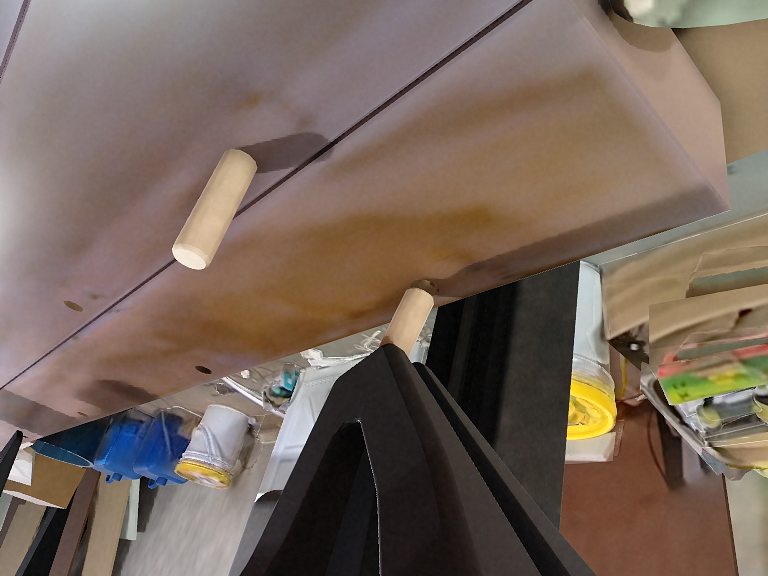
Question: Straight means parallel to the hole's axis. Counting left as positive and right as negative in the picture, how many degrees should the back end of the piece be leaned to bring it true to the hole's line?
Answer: -11.2°

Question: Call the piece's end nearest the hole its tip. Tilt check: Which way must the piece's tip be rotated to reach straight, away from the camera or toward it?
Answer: The tip must be rotated 13.7° away from the camera.

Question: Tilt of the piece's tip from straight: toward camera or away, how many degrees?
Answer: Toward, 13.7°
